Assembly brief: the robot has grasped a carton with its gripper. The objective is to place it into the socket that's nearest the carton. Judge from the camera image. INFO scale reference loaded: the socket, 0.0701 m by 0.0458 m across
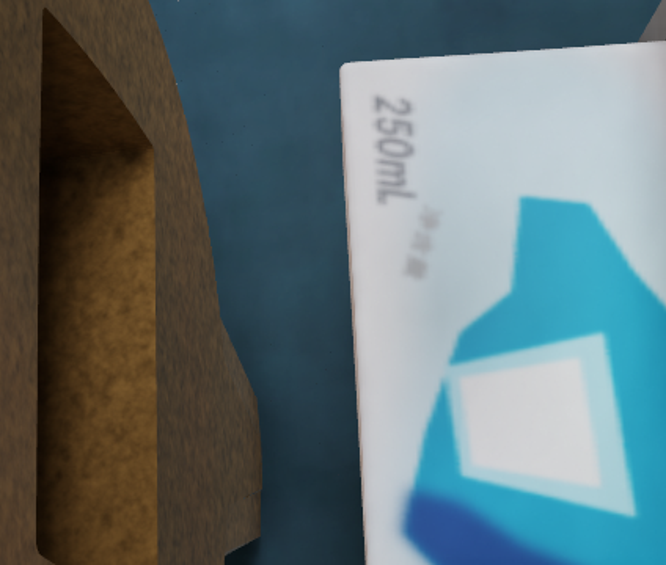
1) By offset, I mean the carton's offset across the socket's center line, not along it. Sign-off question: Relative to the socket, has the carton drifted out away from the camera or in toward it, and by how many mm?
Out away from the camera, 3 mm
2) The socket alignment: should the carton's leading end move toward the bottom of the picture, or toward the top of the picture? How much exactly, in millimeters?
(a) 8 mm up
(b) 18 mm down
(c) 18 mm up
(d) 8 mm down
a
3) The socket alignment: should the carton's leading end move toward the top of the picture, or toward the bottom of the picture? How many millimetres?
up, 8 mm
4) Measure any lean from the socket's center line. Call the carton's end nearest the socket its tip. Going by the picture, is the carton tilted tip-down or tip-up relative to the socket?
tip-up
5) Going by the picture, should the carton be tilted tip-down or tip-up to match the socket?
tip-down
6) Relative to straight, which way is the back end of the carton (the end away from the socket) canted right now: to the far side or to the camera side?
Far side
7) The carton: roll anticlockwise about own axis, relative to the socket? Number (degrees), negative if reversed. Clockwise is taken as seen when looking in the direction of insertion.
+7
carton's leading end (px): [353, 352]
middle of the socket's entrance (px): [102, 318]
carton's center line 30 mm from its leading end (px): [596, 339]
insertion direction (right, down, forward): [-0.96, 0.11, 0.27]
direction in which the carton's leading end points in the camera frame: [-0.99, 0.06, 0.09]
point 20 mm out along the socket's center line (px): [252, 302]
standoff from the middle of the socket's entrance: 31 mm
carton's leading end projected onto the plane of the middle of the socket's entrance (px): [116, 376]
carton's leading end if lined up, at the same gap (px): [342, 292]
